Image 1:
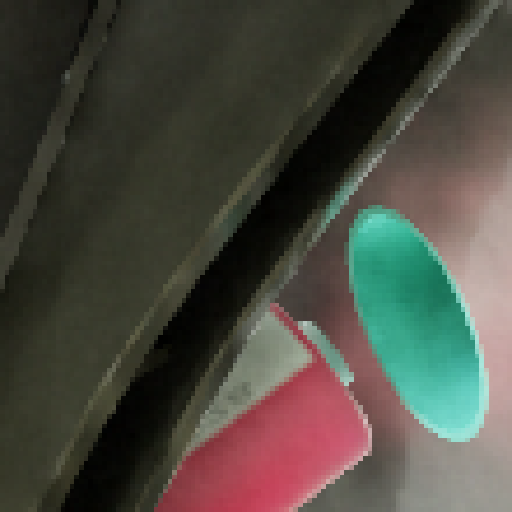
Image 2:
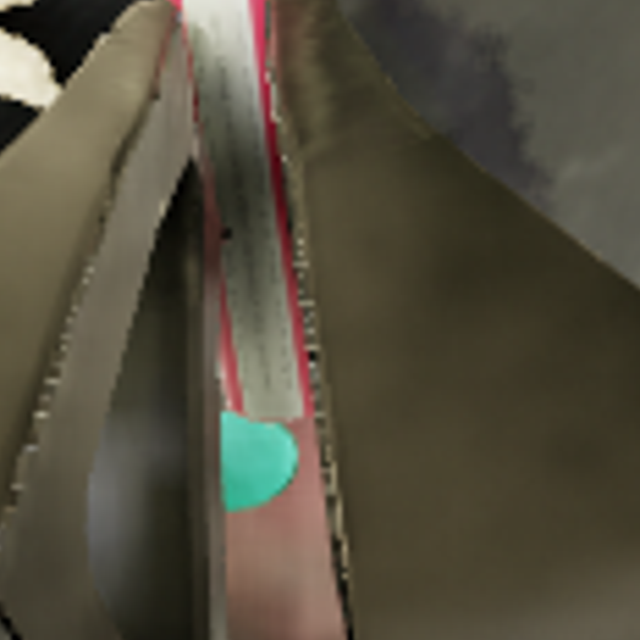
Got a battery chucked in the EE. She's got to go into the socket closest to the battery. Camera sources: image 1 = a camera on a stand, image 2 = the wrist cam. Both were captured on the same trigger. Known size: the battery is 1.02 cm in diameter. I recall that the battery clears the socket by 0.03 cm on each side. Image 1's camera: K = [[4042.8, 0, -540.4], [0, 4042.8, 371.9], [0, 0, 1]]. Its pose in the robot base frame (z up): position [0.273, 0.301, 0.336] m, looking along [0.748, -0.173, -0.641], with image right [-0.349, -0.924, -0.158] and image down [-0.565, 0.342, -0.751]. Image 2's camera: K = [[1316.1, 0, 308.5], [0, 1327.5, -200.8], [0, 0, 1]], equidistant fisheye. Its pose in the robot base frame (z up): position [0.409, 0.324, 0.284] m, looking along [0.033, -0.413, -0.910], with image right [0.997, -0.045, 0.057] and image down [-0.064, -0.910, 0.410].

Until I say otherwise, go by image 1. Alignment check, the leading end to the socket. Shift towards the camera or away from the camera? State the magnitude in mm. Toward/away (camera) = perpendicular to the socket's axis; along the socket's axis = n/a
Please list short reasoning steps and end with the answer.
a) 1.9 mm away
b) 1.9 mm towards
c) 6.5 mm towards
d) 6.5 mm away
Image 1: leading end at [329, 350], socket at [416, 324]
Image 2: leading end at [283, 408], socket at [234, 459]
Let g be the gap along the axis, d the offset away from image 1's camera, and s the offset downward in image 1
s ≈ -0.4 mm
In image 1 it looks 4.3 mm out along the axis: 0.91 g + 0.41 d = 4.3
In image 2 it looks 5.4 mm across the axis (right is positive): 0.79 d - 0.61 s = 5.4
Solving: g = 1.8 mm, d = 6.5 mm
Answer: c

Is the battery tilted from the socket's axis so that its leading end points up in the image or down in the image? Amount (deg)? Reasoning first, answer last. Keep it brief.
Leading end at [329, 350]
10 mm back along its center line: [165, 474]
If it were straight, that would be at [149, 424]
The difference has a component of 52.5 px down in the image
At about 20.67 px/mm, that's 52.5 / 20.67 = 2.5 mm
Its tail end leans asin(2.5 / 10) = 14° that way, so its leading end points up in the image
Answer: up, 14 degrees

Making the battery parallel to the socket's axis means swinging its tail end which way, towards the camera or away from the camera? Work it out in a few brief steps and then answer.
If it were straight, the battery would be seen about 67° from end-on
It's seen about 81° from end-on
Its tail end leans 81 - 67 = 14° away from the camera, so its leading end points towards the camera
Answer: towards
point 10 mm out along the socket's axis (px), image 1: [231, 400]
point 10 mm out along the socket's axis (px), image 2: [221, 391]
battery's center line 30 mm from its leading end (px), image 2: [240, 105]
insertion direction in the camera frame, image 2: [0.08, 0.91, 0.41]
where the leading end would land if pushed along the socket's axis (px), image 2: [285, 420]
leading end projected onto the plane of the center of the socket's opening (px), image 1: [361, 336]

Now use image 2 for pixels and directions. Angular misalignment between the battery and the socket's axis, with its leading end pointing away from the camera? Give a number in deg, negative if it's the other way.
-20

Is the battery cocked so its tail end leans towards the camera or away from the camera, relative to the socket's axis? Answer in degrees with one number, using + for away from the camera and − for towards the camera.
20
